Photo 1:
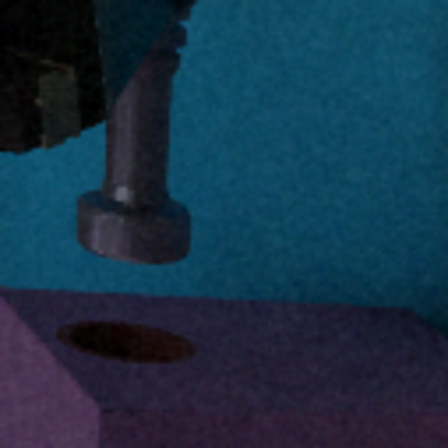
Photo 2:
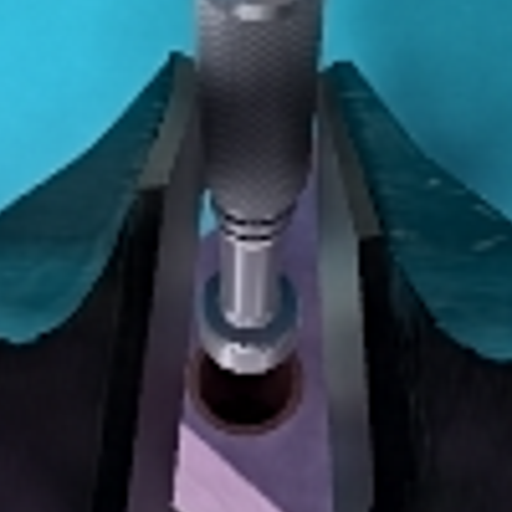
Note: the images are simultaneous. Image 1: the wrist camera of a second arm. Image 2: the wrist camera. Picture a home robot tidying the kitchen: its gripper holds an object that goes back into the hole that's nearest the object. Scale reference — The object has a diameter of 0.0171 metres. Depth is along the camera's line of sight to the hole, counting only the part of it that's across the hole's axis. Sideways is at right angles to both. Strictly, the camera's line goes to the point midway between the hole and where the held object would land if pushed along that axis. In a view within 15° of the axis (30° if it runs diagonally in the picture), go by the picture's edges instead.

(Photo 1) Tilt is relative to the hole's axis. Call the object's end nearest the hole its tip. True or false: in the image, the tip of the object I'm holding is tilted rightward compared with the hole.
True
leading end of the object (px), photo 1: [133, 249]
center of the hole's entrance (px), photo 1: [127, 342]
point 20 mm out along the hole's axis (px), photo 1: [135, 234]
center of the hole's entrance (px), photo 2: [245, 379]
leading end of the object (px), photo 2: [248, 328]
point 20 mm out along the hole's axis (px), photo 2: [249, 319]
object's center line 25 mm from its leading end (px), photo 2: [251, 246]
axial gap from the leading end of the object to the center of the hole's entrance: 17.4 mm
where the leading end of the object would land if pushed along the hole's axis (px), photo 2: [245, 380]
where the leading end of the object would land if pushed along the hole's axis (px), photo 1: [127, 342]
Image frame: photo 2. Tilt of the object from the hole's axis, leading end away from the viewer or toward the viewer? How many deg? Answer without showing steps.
2° away
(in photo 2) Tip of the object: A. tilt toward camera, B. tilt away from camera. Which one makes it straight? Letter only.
A
